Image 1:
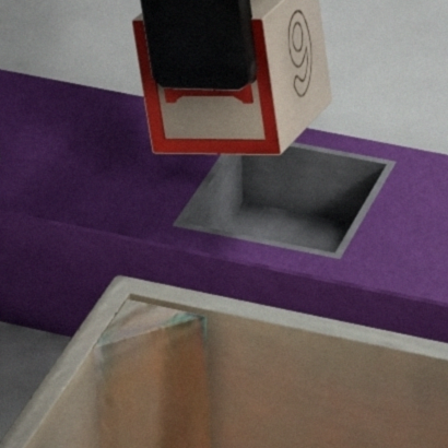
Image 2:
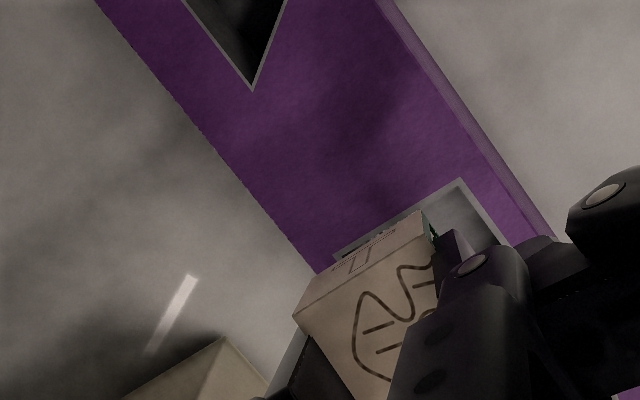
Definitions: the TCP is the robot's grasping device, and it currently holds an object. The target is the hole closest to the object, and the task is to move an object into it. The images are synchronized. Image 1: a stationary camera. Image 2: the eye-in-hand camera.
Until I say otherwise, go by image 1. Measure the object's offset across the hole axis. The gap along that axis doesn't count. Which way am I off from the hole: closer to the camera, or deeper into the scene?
Closer to the camera.
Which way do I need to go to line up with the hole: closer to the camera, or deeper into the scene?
Deeper into the scene.
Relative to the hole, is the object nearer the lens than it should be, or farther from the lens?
Nearer
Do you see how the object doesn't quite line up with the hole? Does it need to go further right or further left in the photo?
It needs to go further right.
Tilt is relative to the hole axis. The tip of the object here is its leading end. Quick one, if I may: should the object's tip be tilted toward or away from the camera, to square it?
Away
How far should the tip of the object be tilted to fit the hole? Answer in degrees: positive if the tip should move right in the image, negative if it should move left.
-7°
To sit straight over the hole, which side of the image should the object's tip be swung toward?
Left
